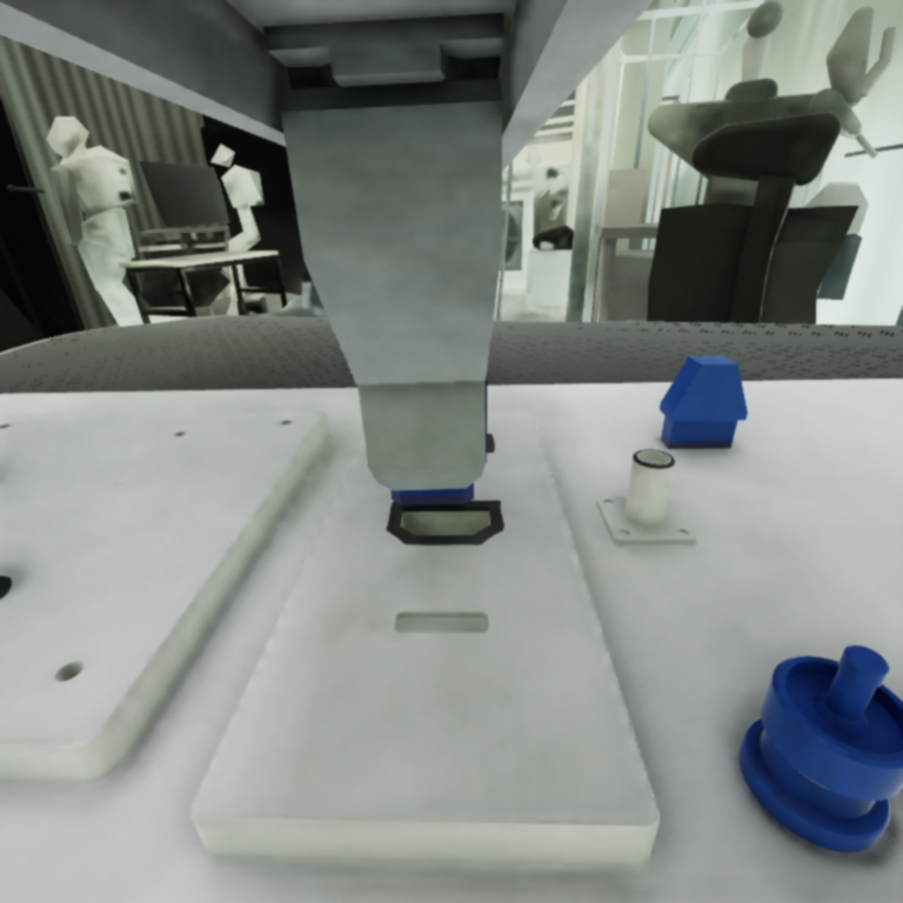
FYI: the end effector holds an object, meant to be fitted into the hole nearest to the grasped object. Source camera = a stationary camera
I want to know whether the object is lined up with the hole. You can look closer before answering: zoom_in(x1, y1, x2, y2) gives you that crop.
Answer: zoom_in(360, 390, 540, 570)
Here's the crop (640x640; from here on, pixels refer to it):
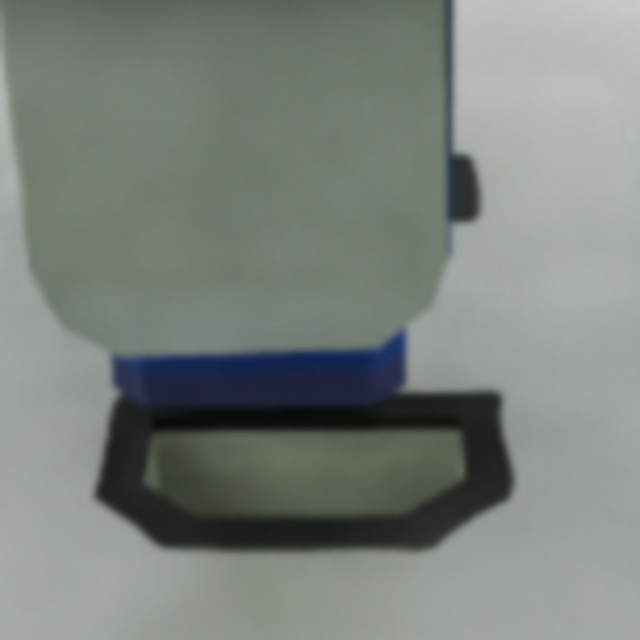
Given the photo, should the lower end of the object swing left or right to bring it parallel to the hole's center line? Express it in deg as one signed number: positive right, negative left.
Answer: 1
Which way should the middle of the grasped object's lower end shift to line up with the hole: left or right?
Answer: Right
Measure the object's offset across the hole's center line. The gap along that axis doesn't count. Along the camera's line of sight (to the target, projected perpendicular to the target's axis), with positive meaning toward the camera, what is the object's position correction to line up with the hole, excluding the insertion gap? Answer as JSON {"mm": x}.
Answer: {"mm": 3}
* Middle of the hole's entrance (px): x=303, y=464
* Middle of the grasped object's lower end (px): x=261, y=369
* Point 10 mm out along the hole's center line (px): x=296, y=311
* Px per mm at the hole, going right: 17.5
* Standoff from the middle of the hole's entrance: 4 mm
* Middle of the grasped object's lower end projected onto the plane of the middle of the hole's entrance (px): x=264, y=434
